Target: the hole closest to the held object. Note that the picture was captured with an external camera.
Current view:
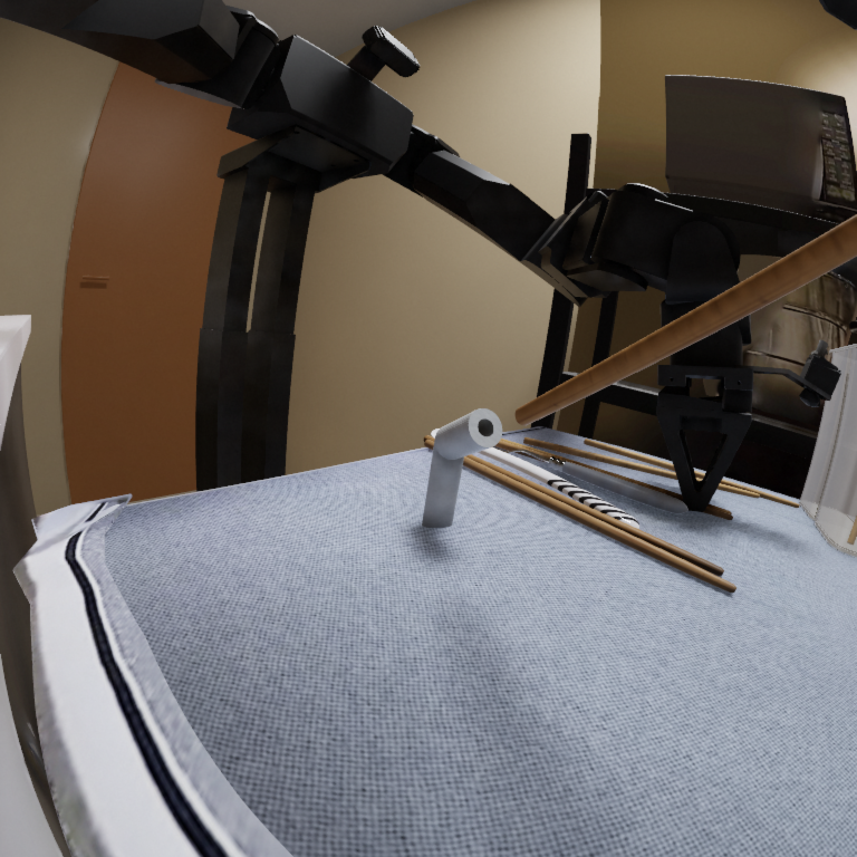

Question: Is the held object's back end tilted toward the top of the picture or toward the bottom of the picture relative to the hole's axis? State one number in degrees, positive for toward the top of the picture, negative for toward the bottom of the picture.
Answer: 3
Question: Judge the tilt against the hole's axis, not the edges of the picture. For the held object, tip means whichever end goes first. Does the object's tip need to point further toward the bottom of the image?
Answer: No
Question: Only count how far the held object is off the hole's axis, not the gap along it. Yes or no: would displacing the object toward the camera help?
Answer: No
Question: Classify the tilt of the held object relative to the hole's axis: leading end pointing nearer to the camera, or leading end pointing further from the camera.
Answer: nearer
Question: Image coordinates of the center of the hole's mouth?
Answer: (485,427)
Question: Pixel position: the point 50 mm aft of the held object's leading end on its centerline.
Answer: (636,357)
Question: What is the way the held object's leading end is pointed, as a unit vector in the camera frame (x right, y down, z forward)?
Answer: [-0.41, 0.28, 0.87]
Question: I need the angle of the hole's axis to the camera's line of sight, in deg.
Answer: 35 degrees
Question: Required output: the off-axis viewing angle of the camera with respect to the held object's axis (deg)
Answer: 41 degrees
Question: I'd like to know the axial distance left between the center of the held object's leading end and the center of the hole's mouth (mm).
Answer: 28.6 mm
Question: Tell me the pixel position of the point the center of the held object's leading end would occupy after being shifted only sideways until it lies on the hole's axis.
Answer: (529,409)
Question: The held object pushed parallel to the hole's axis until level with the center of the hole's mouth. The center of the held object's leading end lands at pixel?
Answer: (478,434)
